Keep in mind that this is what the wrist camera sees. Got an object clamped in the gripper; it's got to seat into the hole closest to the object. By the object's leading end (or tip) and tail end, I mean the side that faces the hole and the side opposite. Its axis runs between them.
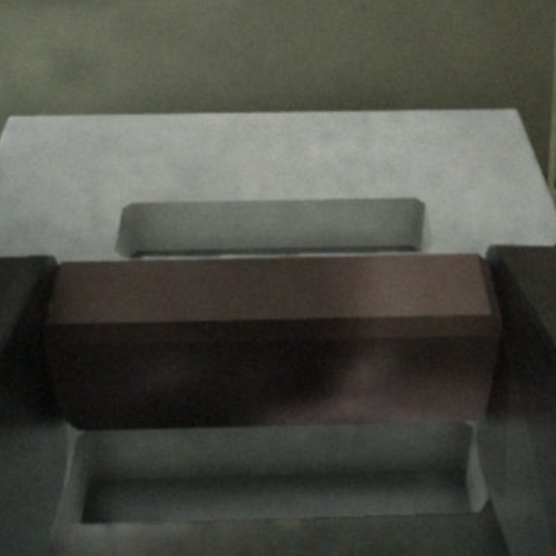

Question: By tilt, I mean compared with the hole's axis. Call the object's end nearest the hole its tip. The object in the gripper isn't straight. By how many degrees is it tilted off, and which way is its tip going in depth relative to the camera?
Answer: 5.0°, tip away from the camera
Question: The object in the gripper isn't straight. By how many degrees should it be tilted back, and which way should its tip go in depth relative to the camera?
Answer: 5.0°, tip toward the camera
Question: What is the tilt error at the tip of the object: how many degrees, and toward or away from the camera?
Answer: 5.0° away from the camera
